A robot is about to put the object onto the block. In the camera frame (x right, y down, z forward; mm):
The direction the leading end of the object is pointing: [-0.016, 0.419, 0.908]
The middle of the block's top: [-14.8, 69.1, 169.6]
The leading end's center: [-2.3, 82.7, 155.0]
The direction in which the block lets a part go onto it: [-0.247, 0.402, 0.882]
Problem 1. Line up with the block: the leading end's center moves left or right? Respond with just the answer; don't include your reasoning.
Left
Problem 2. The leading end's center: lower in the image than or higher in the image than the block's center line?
Lower
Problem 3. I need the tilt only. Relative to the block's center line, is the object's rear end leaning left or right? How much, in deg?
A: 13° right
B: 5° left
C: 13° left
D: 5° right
C
